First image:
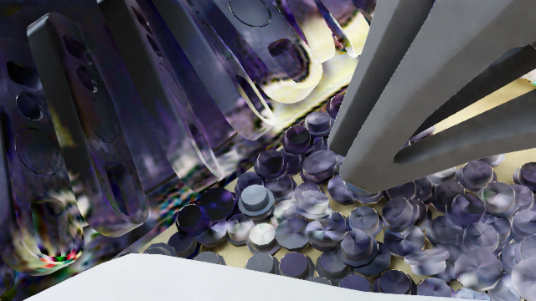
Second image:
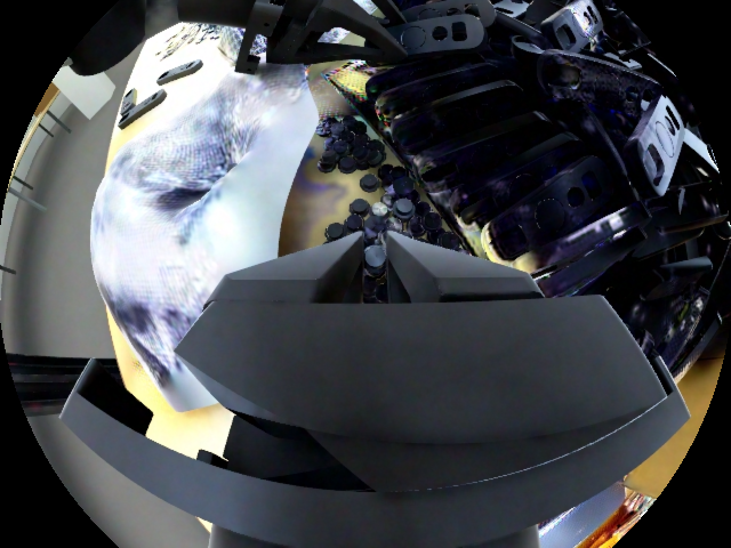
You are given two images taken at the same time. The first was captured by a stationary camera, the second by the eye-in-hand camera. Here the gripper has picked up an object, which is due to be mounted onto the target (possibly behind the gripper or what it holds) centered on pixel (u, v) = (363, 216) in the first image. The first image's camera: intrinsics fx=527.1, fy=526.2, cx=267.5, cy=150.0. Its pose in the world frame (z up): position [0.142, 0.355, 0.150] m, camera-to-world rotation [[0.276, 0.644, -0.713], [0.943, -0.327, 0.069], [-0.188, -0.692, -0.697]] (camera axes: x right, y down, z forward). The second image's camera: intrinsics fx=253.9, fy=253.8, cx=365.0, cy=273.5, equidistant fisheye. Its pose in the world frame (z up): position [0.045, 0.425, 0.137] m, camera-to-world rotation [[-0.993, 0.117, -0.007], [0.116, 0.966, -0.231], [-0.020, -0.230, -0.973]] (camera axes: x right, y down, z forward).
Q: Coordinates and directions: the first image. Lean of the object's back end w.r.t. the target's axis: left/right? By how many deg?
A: right, 2 degrees

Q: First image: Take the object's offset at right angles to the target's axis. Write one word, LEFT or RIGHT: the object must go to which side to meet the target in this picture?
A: LEFT

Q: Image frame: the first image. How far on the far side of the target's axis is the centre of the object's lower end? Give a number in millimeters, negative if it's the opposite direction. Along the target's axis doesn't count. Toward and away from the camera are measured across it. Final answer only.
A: +0.5

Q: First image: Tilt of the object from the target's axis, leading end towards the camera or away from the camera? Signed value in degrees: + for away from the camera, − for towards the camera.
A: 0
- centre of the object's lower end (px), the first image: (364,179)
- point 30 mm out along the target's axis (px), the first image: (357,155)
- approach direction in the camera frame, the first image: [0.19, 0.69, 0.70]
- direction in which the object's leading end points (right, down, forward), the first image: [0.15, 0.70, 0.70]
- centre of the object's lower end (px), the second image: (375,259)
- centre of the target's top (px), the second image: (374,266)
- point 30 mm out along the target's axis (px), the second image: (375,248)
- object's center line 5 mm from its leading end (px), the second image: (375,256)
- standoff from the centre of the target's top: 18.4 mm
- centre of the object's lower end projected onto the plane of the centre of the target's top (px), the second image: (374,269)
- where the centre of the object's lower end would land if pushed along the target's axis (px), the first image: (367,214)
